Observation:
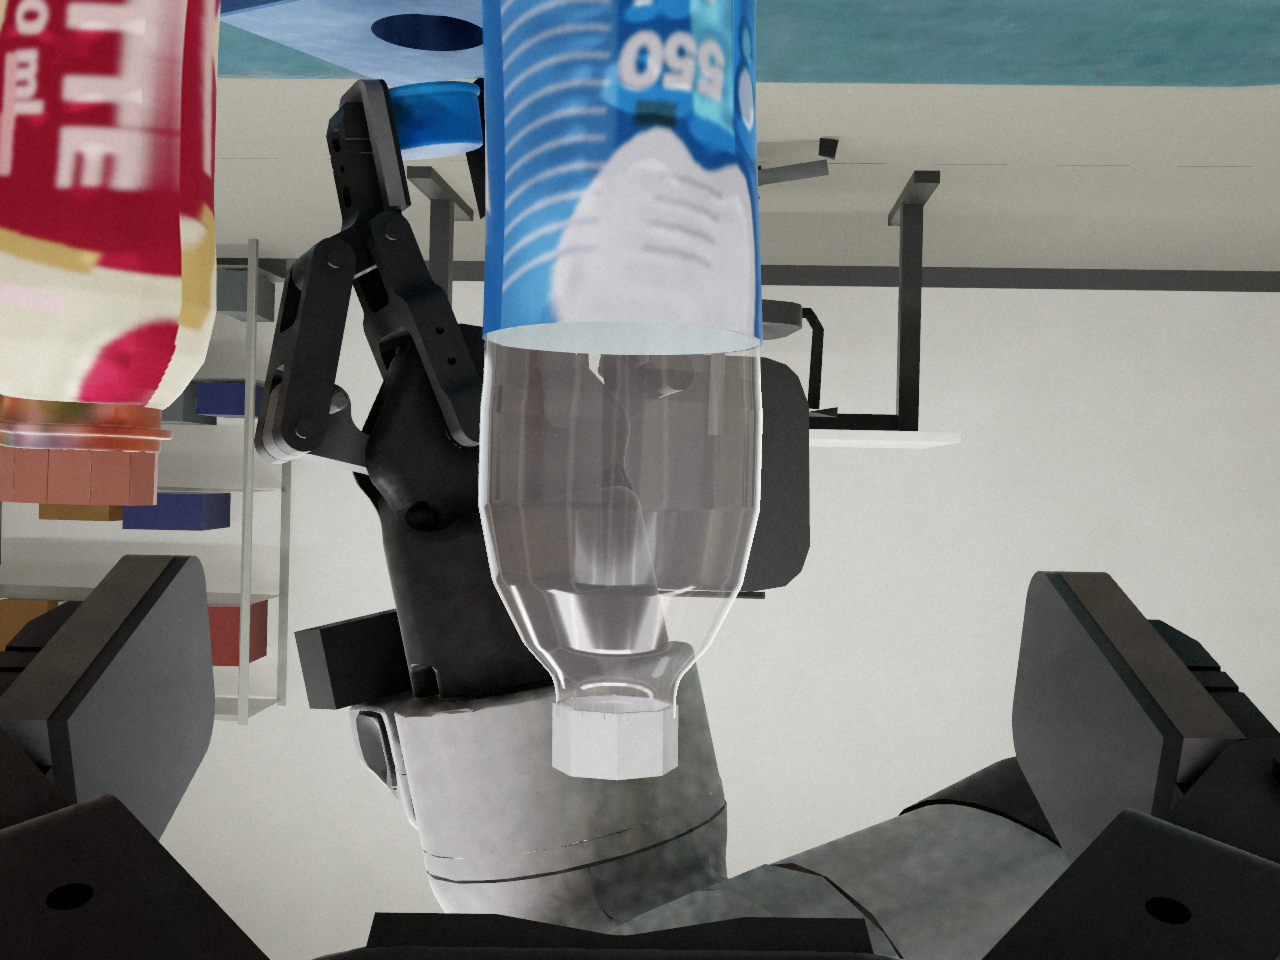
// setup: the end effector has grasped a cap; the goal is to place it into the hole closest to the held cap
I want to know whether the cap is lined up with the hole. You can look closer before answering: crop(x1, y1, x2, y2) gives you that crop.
crop(300, 0, 550, 250)
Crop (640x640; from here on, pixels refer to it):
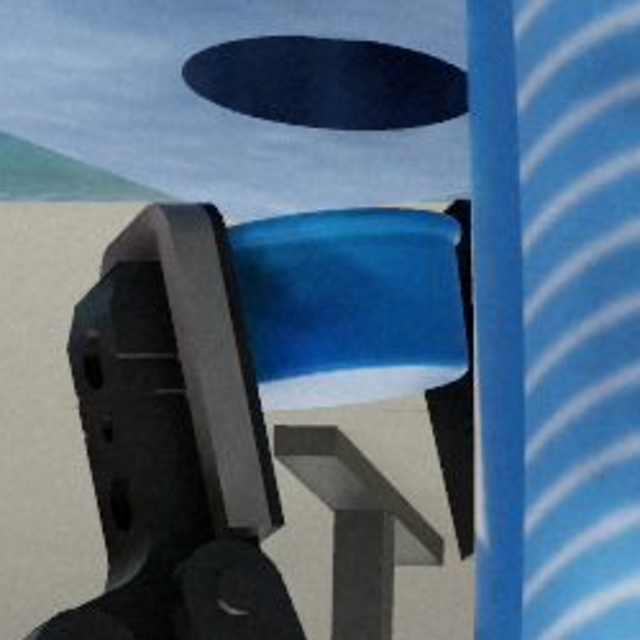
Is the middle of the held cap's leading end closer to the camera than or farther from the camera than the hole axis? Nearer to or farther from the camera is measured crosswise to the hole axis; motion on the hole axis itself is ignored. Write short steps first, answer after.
Leading end at (317, 233), hole at (332, 84)
Gap along the axis ≈ 16.2 mm
Pushed straight in, it lands at (320, 90)
Its miss has a component of 6.7 px farther from the camera
Scale that way ≈ 2.71 px/mm
Offset = 6.7 / 2.71 = 2.5 mm
So: Farther
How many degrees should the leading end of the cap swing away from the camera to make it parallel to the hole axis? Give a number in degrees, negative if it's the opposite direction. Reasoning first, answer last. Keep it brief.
If it were straight, the cap would be seen about 75° from end-on
It's seen about 79° from end-on
Its tail end leans 79 - 75 = 4° farther from the camera, so its leading end points closer to the camera
So: 4
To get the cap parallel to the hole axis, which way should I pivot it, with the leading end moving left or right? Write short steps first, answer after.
Leading end at (317, 233)
10 mm back along its center line: (330, 322)
If it were straight, that would be at (315, 321)
The difference has a component of 14.7 px right
At about 8.89 px/mm, that's 14.7 / 8.89 = 1.7 mm
Its tail end leans asin(1.7 / 10) = 10° that way, so its leading end points left
So: Right
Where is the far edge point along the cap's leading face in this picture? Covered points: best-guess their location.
(315, 261)
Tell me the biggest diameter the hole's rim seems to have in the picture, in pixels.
302 px
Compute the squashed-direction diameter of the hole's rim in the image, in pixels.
93 px
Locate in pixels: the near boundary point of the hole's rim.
(334, 36)
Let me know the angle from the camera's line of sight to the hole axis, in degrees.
73 degrees
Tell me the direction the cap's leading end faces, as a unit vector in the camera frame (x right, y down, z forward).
[-0.13, -0.99, -0.09]
